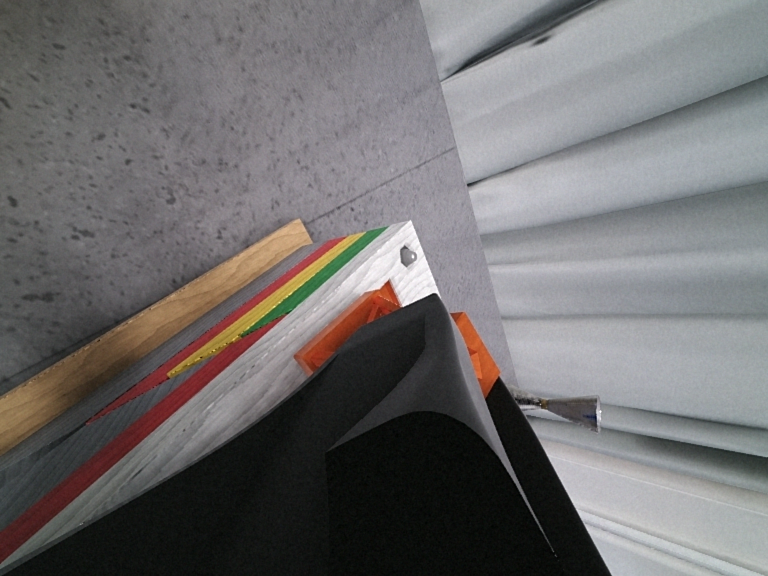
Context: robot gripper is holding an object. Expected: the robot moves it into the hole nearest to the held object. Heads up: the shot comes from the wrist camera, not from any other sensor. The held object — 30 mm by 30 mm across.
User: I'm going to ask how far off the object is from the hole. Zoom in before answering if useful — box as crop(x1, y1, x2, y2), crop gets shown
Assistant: crop(140, 200, 490, 550)
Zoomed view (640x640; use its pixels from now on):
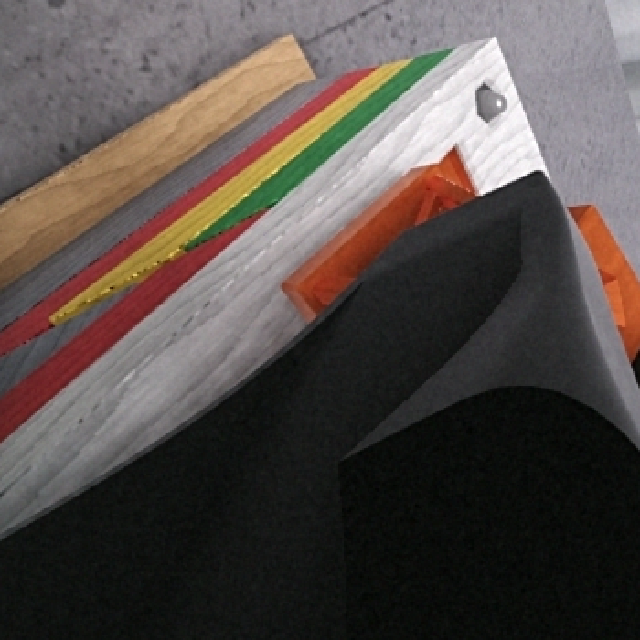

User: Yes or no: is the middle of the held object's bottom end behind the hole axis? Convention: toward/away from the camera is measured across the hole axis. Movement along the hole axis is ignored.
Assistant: no

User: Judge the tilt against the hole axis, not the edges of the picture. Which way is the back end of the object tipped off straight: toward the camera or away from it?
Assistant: The back end is tipped toward the camera.

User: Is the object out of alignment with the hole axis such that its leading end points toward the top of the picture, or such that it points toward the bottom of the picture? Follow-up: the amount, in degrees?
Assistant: 2° down
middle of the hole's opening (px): (451, 245)
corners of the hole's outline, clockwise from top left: (460, 139), (511, 252), (442, 359), (371, 236)
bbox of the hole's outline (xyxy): [371, 139, 511, 359]
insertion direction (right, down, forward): [-0.77, 0.05, 0.64]
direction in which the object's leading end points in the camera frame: [-0.57, 0.13, 0.81]
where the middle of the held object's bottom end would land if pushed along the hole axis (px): (371, 286)
